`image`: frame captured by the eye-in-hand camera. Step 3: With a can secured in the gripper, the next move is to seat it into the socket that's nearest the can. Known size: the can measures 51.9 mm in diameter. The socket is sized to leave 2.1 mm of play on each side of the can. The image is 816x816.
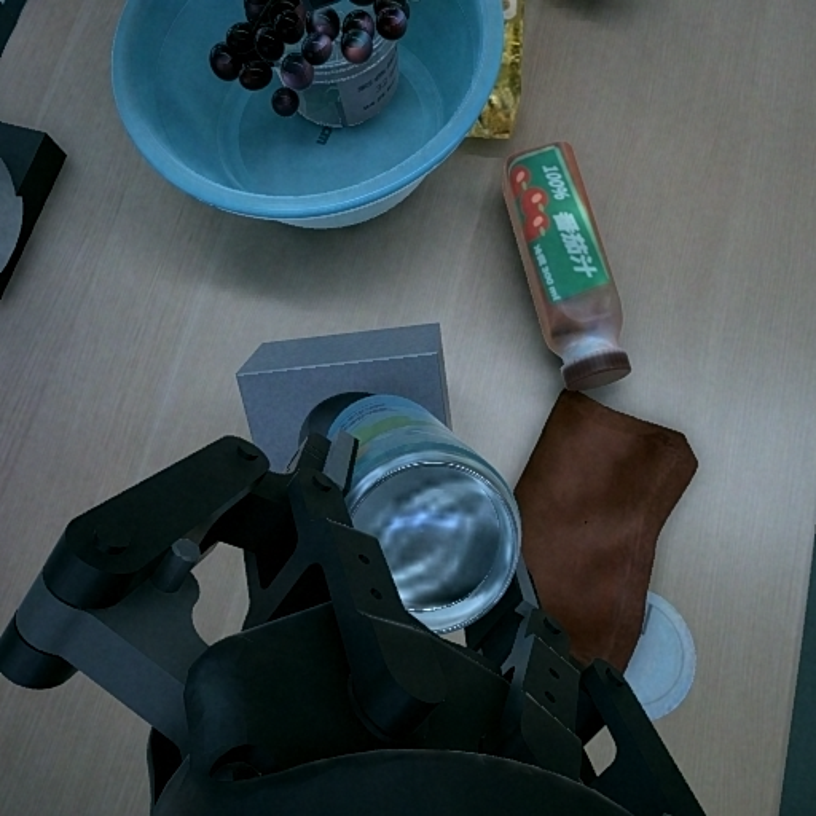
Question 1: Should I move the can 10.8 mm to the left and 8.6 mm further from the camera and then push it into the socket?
Not yet. Swing the can's rear end 7.1 degrees to the left and 17.8 degrees further from the camera, pivoting on its leading end. Then make that move, and slide it straight in.

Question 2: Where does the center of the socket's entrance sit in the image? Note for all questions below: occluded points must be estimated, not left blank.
(359, 448)

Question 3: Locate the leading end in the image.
(383, 453)

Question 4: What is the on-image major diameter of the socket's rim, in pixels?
123 px

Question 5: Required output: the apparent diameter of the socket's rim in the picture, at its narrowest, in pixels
109 px

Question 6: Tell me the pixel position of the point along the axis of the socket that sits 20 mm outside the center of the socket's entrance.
(353, 470)

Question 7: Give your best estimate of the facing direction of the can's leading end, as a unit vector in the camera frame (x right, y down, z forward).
[-0.13, -0.13, 0.98]

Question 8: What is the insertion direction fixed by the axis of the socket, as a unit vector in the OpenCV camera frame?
[0.06, -0.40, 0.92]

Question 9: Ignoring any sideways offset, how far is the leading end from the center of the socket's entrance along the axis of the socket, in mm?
14.8 mm

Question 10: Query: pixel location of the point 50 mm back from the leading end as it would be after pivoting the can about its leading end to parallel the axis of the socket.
(370, 517)

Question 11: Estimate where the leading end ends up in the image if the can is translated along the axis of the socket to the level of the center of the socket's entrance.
(386, 438)
